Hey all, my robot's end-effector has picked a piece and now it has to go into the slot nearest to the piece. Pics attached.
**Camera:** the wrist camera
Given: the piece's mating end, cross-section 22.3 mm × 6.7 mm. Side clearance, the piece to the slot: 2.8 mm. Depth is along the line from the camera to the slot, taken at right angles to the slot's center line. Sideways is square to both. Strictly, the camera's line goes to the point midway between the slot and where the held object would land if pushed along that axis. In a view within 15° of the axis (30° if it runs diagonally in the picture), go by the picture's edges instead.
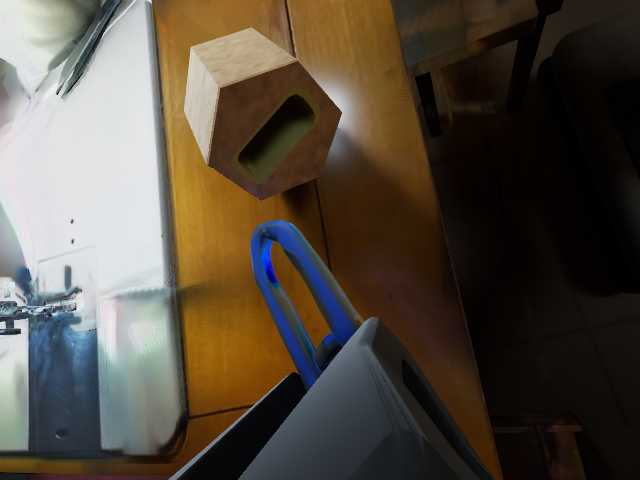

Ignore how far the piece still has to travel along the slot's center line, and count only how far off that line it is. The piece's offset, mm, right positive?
-19 mm

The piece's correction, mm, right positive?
19 mm

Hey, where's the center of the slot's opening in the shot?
(277, 138)

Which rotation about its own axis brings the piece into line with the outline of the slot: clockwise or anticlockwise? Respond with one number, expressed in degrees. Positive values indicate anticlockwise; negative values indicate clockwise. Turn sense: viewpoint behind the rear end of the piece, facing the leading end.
-1

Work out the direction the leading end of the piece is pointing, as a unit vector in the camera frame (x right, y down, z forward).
[-0.49, -0.76, 0.43]

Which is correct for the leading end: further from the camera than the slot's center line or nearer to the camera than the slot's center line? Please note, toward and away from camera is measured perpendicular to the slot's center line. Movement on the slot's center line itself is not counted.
further

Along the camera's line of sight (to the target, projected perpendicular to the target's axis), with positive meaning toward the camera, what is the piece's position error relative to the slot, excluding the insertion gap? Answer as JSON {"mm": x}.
{"mm": -19}

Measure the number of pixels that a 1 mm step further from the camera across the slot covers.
2.9

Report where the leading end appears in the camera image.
(262, 227)

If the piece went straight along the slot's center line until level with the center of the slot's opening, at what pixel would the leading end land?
(253, 210)

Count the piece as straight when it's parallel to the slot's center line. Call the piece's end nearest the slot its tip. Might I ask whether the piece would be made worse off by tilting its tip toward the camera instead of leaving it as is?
Yes

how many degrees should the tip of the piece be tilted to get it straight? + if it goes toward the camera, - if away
-18°
